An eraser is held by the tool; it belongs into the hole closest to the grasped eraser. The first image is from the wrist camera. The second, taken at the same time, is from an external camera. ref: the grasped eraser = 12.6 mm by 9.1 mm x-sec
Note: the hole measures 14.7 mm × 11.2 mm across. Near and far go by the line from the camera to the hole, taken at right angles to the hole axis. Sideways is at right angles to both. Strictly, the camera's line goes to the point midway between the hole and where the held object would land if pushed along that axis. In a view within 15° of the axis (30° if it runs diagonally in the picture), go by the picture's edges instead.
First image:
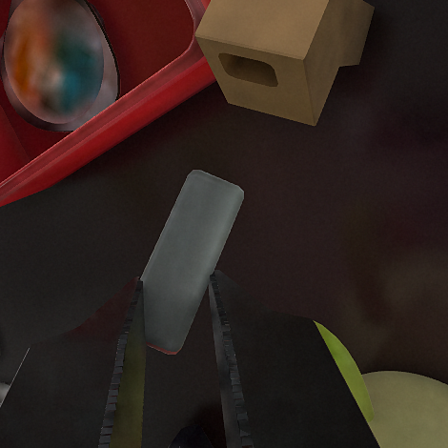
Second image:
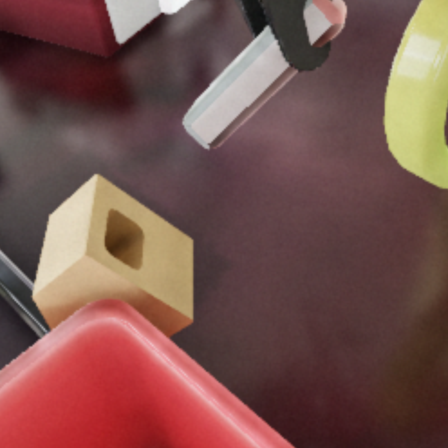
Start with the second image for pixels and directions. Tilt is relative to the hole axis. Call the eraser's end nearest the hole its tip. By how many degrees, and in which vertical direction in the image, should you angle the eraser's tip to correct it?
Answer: 4° up
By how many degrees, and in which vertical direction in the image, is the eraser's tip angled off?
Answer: 4° down
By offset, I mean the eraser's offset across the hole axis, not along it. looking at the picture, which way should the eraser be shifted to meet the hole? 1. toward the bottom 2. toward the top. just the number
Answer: 1
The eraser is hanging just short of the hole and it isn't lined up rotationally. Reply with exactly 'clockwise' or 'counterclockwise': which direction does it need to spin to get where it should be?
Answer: counterclockwise
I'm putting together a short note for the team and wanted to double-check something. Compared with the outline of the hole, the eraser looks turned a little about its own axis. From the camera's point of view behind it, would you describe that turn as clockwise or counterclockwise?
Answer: Clockwise
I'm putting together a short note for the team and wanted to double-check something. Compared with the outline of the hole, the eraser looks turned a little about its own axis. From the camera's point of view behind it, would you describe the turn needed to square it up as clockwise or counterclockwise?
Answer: Counterclockwise
